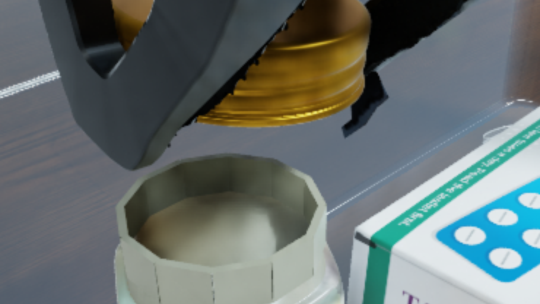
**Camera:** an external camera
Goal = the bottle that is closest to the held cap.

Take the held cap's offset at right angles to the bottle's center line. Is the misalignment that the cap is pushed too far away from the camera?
Yes
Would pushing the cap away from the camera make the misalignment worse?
Yes
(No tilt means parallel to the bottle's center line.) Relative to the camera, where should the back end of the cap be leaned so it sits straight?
Toward the camera
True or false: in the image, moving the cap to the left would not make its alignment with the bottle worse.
True
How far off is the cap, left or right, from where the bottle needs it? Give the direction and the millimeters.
3.7 mm right
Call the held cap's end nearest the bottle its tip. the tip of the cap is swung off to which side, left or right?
left
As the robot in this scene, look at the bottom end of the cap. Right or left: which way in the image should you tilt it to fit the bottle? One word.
right
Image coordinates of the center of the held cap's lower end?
(234, 71)
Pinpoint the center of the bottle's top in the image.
(220, 205)
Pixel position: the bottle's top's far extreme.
(218, 153)
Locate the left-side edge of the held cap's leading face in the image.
(102, 64)
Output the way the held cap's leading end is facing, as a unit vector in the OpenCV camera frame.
[-0.09, 0.83, 0.54]
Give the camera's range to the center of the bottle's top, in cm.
12.3 cm
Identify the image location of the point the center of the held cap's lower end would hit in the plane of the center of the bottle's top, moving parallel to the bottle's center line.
(241, 185)
